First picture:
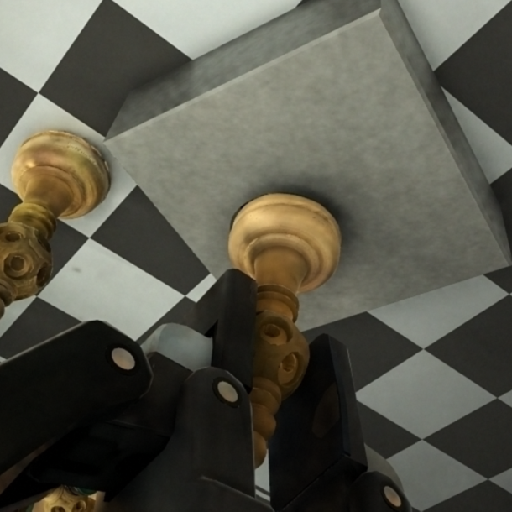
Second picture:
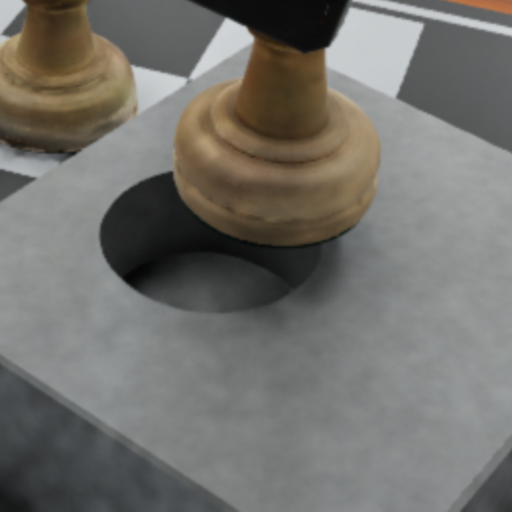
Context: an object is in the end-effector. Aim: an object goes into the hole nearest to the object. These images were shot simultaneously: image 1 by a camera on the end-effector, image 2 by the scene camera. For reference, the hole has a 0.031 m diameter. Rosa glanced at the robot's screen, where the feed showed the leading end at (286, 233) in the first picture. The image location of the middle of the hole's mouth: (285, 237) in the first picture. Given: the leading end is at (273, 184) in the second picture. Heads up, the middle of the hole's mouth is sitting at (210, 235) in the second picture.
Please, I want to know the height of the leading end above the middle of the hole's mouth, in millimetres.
8.1 mm
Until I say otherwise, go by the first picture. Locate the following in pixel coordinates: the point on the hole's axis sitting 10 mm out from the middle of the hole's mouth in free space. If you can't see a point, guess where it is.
(281, 262)
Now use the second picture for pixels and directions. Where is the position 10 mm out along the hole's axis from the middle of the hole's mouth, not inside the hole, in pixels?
(214, 179)
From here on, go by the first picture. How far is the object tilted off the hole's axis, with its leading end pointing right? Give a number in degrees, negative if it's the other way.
0
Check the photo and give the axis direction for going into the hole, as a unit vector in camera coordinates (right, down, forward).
[0.09, -0.60, 0.79]
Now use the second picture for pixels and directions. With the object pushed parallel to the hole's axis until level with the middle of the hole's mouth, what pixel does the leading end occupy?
(268, 229)
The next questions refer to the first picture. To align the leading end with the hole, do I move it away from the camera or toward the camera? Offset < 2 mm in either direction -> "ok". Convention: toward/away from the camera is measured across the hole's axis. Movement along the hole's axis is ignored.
away
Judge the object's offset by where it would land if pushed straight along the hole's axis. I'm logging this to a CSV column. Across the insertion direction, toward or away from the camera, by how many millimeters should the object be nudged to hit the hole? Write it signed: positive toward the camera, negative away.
-8.4
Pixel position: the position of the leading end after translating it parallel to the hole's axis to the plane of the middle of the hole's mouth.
(289, 214)
